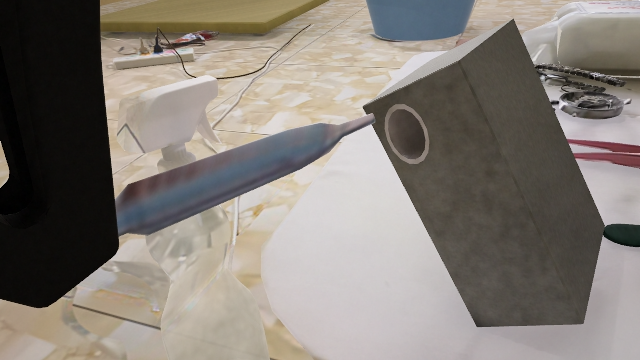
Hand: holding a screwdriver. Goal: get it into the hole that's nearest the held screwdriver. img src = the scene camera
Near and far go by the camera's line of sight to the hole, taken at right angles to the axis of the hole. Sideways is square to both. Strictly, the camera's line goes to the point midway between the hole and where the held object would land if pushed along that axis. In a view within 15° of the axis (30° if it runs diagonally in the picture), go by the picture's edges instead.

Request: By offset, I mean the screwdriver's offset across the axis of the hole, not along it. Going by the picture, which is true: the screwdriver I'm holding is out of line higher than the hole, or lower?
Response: higher

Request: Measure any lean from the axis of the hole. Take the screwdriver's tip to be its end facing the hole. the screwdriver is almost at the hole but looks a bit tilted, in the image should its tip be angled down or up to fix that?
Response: its tip should be angled up.

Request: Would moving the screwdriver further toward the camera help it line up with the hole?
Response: Yes

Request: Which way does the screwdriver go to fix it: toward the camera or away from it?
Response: Toward the camera, 3.4 mm.

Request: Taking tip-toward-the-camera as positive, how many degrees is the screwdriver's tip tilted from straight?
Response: 2 degrees
